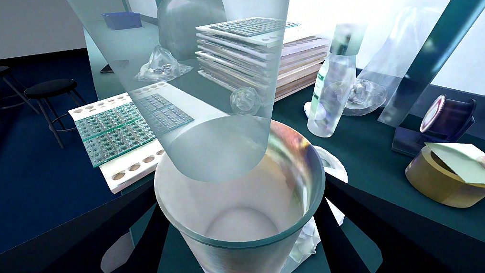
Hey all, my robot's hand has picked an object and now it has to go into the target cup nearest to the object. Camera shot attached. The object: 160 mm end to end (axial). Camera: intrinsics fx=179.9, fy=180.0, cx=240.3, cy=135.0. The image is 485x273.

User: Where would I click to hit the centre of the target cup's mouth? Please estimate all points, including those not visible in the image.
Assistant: (239, 158)

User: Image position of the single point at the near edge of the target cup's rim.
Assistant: (251, 241)

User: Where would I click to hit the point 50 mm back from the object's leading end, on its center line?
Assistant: (199, 41)

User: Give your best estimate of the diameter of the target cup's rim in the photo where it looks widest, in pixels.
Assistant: 163 px

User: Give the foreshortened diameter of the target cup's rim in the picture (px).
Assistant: 123 px

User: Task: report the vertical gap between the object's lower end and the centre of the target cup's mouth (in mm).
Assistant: 7.3 mm

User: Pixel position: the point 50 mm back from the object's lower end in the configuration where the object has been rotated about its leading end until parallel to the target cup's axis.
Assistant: (206, 38)

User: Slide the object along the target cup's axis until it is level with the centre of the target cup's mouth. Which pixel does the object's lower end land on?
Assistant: (220, 150)

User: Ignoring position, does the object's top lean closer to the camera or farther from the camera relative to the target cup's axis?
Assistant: Closer

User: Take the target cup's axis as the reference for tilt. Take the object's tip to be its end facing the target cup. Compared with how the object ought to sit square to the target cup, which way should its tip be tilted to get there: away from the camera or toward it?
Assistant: Toward it

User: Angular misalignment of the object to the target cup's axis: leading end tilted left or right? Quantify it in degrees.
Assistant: Right, 3 degrees

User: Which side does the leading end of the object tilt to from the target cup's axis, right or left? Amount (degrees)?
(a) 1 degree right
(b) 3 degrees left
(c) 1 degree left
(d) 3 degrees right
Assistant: d

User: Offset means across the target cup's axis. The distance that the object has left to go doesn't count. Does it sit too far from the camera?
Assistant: Yes.

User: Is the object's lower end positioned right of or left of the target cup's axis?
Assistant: Left

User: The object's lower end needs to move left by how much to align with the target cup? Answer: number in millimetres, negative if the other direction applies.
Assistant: -10.1
